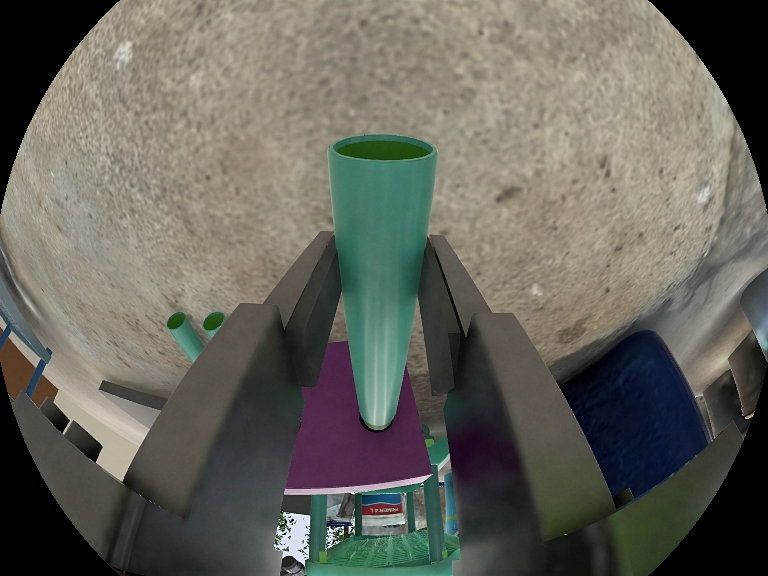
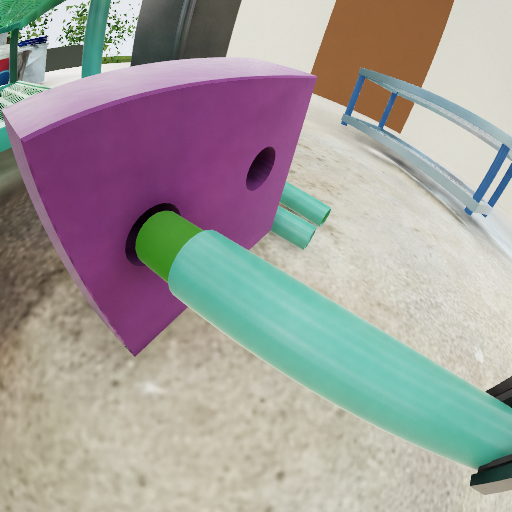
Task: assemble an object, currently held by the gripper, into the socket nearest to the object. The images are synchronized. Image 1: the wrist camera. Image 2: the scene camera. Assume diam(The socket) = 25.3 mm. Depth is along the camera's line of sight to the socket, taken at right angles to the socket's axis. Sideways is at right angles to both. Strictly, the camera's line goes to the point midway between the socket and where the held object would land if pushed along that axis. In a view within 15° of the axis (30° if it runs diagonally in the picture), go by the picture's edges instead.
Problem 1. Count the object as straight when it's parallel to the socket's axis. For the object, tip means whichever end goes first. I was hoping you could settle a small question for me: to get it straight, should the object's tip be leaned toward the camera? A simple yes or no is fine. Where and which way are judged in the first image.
Yes

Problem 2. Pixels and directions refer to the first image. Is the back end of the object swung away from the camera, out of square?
No

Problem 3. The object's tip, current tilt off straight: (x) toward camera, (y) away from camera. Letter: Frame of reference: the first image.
y

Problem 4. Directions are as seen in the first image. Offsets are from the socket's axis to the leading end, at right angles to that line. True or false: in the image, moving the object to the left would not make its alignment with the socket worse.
True

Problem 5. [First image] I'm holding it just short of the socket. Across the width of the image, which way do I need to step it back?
To the left.

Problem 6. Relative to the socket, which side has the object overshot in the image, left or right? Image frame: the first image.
Right

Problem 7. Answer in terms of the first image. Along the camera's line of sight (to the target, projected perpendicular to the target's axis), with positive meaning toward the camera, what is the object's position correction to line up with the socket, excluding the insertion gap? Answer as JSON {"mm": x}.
{"mm": -1.7}

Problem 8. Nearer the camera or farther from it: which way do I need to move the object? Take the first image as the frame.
Farther from it.
